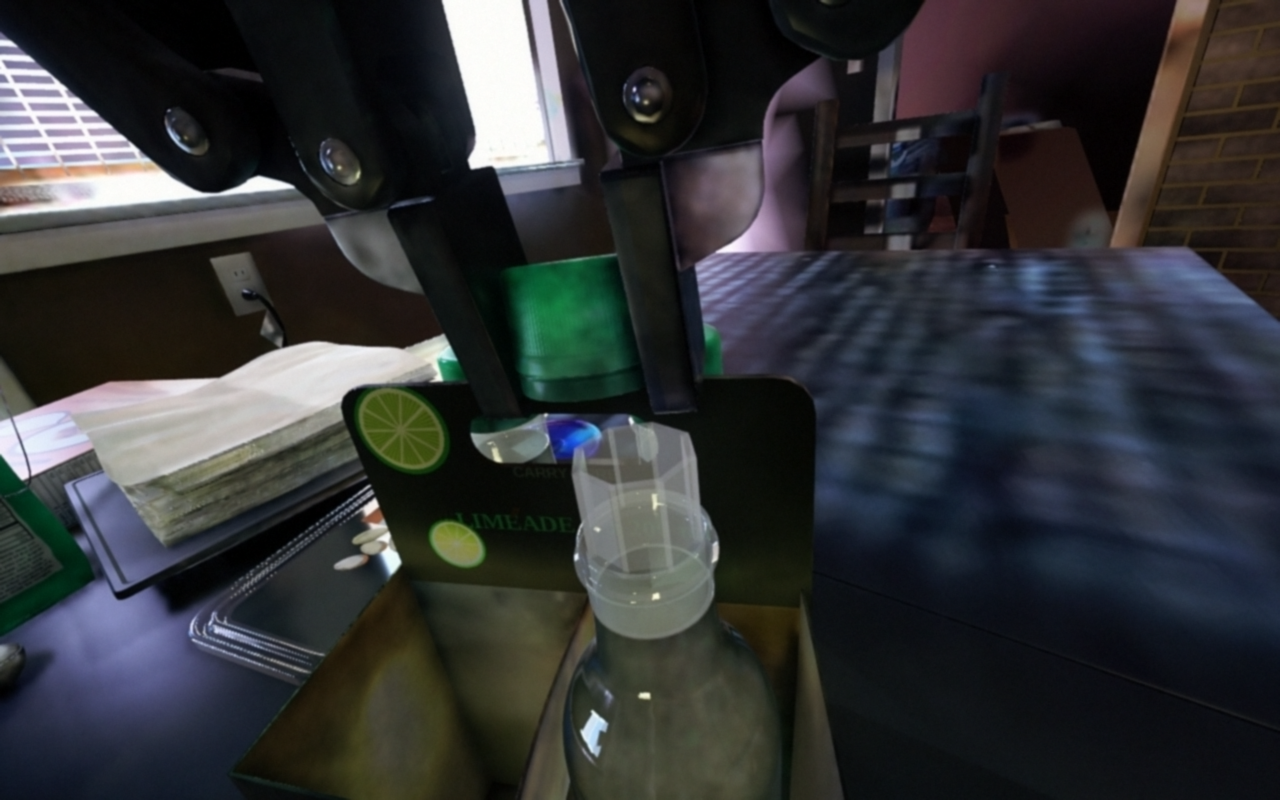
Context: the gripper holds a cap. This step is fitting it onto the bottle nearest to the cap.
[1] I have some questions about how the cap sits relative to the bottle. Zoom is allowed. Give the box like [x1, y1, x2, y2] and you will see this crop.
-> [440, 200, 780, 540]
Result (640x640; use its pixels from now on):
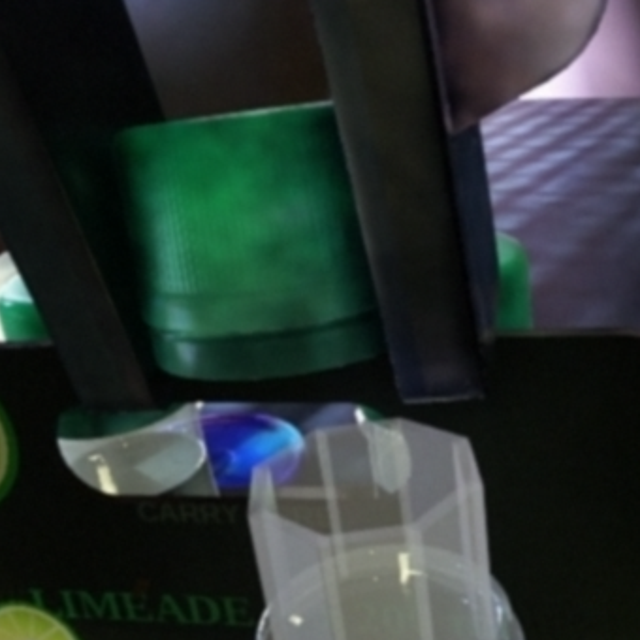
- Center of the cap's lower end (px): [291, 338]
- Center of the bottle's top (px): [361, 474]
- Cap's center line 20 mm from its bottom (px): [257, 120]
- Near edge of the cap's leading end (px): [294, 376]
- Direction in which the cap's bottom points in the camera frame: [0.12, 0.95, 0.30]
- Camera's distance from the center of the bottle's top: 8.1 cm
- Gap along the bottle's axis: 0.0087 m
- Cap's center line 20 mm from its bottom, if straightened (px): [255, 123]
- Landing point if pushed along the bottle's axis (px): [305, 419]
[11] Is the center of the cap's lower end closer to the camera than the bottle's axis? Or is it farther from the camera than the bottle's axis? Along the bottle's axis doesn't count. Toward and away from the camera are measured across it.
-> Farther
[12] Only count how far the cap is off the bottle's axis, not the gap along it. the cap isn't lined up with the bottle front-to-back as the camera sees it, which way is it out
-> back, away from the camera
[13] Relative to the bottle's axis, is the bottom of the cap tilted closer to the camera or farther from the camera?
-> Closer
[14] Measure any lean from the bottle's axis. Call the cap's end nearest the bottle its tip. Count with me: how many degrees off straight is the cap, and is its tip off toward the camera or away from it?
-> 7.6 degrees, toward the camera.
